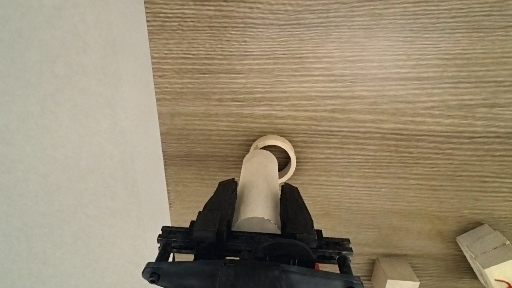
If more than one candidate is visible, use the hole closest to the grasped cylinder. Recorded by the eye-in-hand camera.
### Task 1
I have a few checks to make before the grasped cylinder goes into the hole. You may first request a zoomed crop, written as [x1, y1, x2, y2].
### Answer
[180, 110, 330, 260]
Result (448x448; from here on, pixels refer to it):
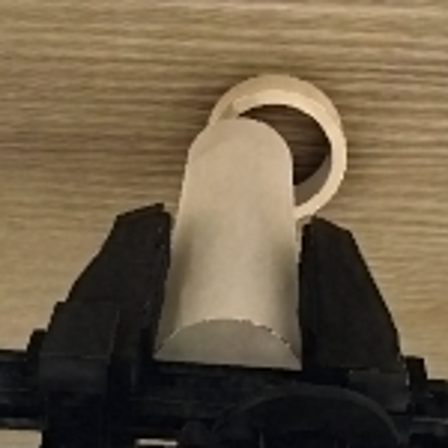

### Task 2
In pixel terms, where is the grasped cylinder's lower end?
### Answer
(239, 164)

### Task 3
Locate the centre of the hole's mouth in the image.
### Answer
(274, 158)

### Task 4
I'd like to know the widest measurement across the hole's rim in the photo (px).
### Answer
116 px

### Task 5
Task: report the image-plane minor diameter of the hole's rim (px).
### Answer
105 px

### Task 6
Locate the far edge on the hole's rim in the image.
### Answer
(271, 210)

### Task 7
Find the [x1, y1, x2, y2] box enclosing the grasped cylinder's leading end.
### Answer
[187, 117, 291, 210]

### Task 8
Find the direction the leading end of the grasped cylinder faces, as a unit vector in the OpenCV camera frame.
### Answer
[0.04, -0.38, 0.92]

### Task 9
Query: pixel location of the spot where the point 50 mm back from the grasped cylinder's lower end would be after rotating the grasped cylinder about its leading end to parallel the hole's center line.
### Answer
(231, 254)

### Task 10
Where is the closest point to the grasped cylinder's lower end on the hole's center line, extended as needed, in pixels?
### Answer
(274, 166)

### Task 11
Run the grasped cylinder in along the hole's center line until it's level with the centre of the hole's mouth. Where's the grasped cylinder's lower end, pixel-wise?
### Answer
(240, 157)

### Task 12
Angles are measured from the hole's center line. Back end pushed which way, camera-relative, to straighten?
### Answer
Toward the camera.

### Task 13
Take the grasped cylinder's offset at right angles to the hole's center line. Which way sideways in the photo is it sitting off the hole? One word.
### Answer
left

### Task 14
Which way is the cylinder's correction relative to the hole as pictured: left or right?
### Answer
Right
